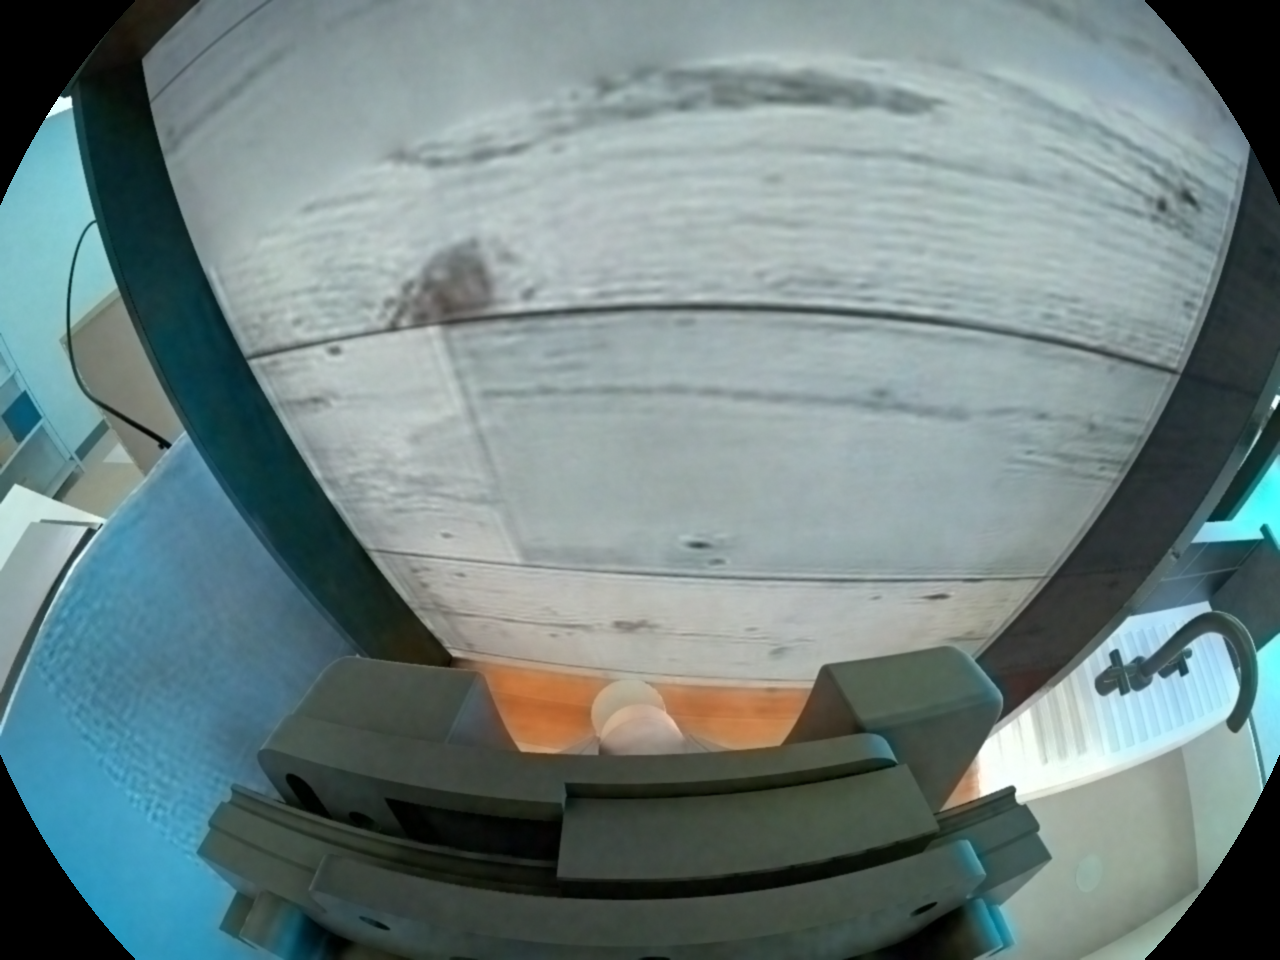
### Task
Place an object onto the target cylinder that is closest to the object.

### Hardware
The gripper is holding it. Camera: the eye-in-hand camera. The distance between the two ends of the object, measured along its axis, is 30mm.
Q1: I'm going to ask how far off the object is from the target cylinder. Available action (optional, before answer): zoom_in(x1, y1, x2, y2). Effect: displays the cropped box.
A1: zoom_in(530, 620, 800, 890)
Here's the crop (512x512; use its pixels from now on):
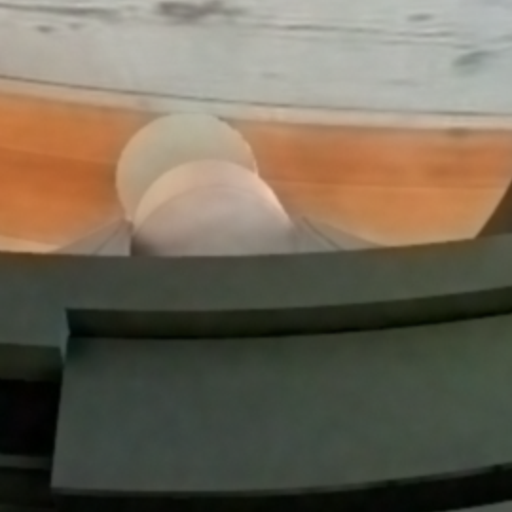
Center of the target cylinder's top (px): (185, 175)
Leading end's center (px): (209, 230)
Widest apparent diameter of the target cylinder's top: 141 px
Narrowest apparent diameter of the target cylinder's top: 129 px
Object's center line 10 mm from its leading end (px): (211, 242)
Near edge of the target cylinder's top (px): (209, 238)
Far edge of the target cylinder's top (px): (163, 115)
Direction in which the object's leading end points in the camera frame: [-0.04, 0.31, 0.95]
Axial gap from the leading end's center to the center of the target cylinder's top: 9.3 mm
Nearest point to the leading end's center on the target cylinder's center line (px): (180, 161)
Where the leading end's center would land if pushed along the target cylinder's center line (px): (213, 241)
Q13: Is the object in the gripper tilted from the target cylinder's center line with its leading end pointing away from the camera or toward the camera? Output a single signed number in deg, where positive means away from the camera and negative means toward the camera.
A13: +28
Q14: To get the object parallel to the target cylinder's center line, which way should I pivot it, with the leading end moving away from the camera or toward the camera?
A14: Toward
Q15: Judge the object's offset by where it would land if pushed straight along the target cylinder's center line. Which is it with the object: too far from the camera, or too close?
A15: Too close to the camera, 15.8 mm.
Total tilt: 28°
